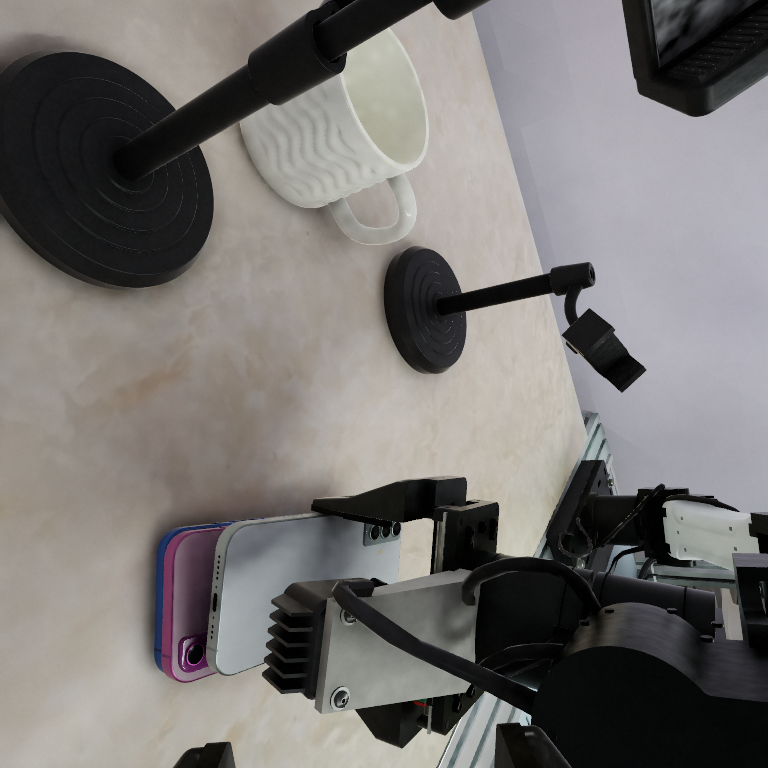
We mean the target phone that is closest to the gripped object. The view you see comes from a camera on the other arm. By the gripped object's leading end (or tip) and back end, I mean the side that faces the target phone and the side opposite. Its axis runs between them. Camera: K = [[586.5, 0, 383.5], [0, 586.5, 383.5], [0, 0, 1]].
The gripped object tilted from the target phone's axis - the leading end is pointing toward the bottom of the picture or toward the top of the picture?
Up

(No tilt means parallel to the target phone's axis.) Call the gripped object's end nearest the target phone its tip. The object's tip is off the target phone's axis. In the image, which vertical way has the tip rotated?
Up

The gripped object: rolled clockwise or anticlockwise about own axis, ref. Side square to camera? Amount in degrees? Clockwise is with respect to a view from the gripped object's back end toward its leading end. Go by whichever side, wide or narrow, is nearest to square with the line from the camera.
Anticlockwise, 19 deg

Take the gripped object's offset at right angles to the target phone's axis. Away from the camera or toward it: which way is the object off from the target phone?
away

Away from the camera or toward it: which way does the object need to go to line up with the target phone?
toward

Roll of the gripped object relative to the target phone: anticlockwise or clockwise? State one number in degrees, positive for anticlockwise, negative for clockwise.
0

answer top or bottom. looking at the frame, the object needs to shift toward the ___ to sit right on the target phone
bottom

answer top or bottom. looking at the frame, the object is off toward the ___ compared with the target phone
top

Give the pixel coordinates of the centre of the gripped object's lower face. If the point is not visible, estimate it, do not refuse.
[315, 575]

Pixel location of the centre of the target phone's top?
[284, 584]

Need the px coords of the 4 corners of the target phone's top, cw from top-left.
[172, 534], [363, 511], [365, 621], [169, 691]

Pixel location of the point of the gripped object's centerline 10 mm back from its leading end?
[329, 578]

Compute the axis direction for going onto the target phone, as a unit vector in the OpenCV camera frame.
[-0.80, 0.11, 0.59]

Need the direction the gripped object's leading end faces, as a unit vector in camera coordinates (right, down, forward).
[-0.81, -0.02, 0.59]

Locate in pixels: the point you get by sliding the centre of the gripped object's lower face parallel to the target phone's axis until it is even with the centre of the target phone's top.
[294, 572]

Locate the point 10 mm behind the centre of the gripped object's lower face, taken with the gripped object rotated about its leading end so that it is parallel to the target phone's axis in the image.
[329, 576]
